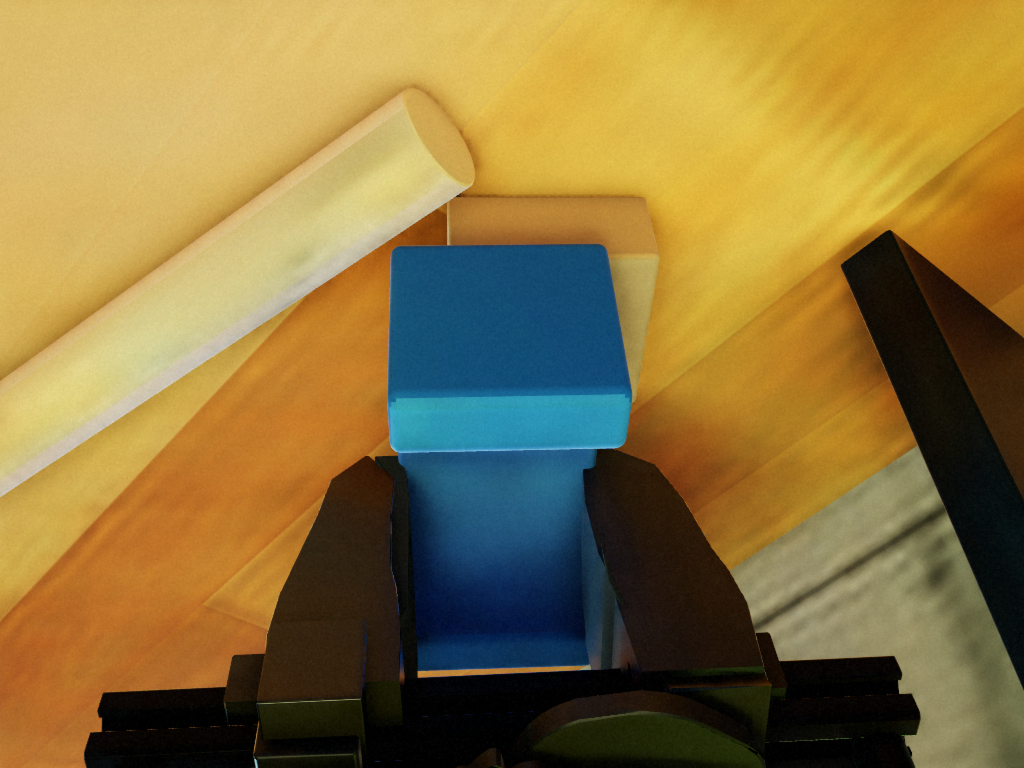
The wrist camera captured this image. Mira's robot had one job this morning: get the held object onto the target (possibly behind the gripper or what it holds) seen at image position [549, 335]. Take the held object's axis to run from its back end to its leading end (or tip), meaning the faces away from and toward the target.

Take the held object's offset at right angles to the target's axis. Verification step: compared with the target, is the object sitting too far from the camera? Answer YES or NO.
YES
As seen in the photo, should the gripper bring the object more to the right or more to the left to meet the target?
It should bring it more to the right.
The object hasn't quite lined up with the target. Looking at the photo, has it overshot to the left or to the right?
It has overshot to the left.
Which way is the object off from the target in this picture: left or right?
left
